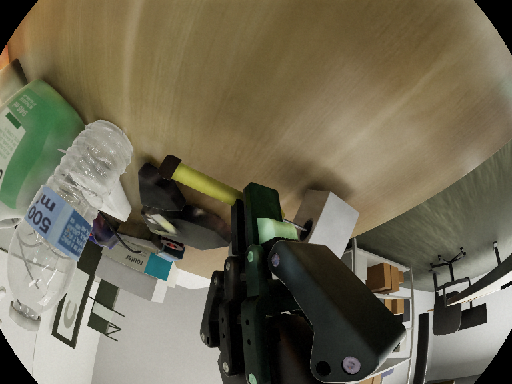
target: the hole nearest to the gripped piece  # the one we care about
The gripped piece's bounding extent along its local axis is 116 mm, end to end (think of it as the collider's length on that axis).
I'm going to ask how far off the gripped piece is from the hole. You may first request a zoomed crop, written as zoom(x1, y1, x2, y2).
zoom(240, 190, 340, 290)
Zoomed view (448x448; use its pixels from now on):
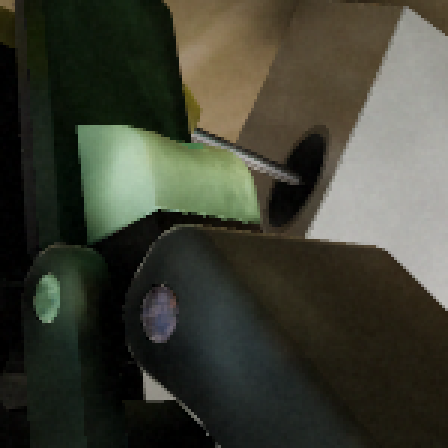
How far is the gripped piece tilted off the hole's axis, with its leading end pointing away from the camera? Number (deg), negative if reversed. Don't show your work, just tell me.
3
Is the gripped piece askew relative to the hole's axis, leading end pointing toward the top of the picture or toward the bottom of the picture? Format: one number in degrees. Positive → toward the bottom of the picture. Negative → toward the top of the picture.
-2
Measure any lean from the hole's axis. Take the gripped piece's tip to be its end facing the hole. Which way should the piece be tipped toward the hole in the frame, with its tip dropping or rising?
dropping
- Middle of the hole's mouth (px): (296, 180)
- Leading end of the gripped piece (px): (304, 182)
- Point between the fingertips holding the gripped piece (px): (63, 22)
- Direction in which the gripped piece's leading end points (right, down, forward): [0.82, 0.41, 0.41]
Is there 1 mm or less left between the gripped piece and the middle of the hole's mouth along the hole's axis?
Yes
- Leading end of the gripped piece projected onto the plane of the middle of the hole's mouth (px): (304, 183)
